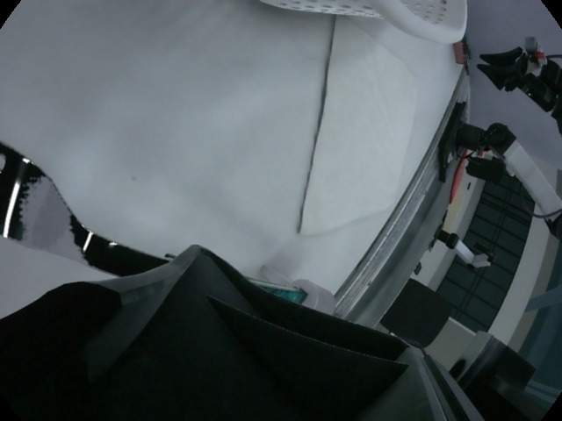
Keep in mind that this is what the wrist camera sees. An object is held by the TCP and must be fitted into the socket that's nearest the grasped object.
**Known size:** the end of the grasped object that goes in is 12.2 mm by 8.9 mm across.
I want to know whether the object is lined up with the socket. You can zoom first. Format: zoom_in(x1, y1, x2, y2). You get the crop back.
zoom_in(260, 260, 360, 360)
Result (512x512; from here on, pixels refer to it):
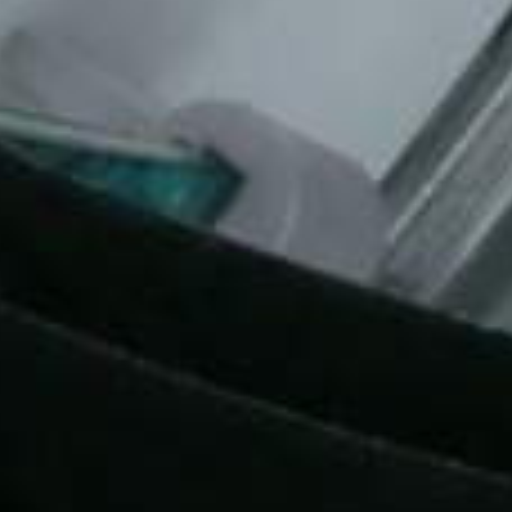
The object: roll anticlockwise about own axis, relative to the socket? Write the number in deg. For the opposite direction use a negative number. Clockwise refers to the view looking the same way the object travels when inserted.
-3
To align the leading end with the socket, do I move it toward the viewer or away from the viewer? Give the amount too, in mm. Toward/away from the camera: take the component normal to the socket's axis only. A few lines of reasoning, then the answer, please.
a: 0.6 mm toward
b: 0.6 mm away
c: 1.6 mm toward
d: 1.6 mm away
Leading end at (189, 187), socket at (202, 194)
Gap along the axis ≈ 7.6 mm
Pushed straight in, it lands at (212, 196)
Its miss has a component of 9.5 px toward the viewer
Scale that way ≈ 5.86 px/mm
Offset = 9.5 / 5.86 = 1.6 mm
=> d
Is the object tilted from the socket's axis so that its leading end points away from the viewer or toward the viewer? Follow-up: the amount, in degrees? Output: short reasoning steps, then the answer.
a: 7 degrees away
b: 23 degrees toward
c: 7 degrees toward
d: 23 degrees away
Leading end at (189, 187)
30 mm back along its center line: (96, 177)
If it were straight, that would be at (80, 146)
The difference has a component of 24.9 px toward the viewer
At about 6.77 px/mm, that's 24.9 / 6.77 = 3.7 mm
Its rear end leans asin(3.7 / 30) = 7° that way, so its leading end points away from the viewer
=> a
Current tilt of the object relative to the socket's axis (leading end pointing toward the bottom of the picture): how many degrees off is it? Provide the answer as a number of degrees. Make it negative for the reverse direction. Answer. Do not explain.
-5
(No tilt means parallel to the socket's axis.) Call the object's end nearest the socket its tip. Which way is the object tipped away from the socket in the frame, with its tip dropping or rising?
rising
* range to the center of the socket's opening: 18.1 cm
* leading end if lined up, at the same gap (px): (179, 186)
